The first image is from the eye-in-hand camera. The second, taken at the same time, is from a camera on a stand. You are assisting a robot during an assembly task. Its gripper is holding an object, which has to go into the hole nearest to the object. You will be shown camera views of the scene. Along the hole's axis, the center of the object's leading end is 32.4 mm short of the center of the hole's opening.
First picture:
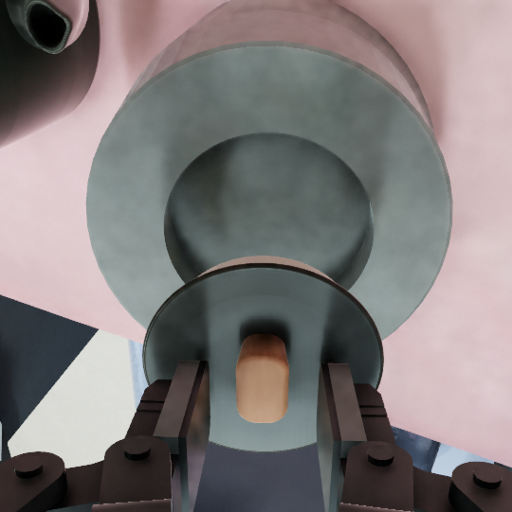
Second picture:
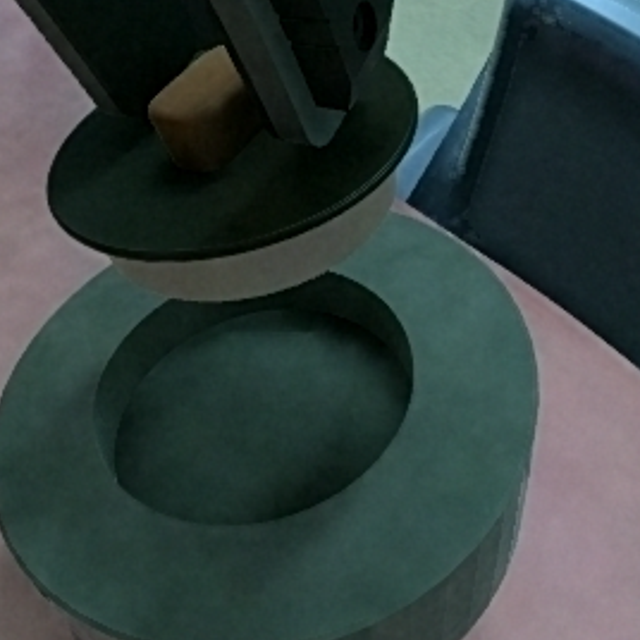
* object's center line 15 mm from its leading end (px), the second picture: (221, 117)
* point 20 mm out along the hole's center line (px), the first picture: (266, 271)
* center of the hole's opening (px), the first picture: (268, 236)
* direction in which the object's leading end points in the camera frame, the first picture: [0.01, -0.63, 0.78]
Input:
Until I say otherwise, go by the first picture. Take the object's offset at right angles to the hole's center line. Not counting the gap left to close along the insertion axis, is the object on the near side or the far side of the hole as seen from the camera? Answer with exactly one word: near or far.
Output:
far
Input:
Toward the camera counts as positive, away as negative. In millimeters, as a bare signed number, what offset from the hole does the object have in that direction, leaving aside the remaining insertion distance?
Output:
-13
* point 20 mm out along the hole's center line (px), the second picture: (222, 300)
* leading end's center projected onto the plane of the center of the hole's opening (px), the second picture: (286, 333)
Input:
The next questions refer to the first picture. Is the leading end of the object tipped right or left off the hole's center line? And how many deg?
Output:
left, 1°
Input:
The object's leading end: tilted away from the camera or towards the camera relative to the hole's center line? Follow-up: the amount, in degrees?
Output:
0°
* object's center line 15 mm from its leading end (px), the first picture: (262, 373)
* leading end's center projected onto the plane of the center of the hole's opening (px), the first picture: (267, 273)
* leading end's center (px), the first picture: (264, 336)
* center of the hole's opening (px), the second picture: (248, 379)
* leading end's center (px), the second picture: (247, 195)
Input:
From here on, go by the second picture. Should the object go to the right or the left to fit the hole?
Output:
It should go to the left.
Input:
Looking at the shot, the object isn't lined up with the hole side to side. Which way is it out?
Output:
Right
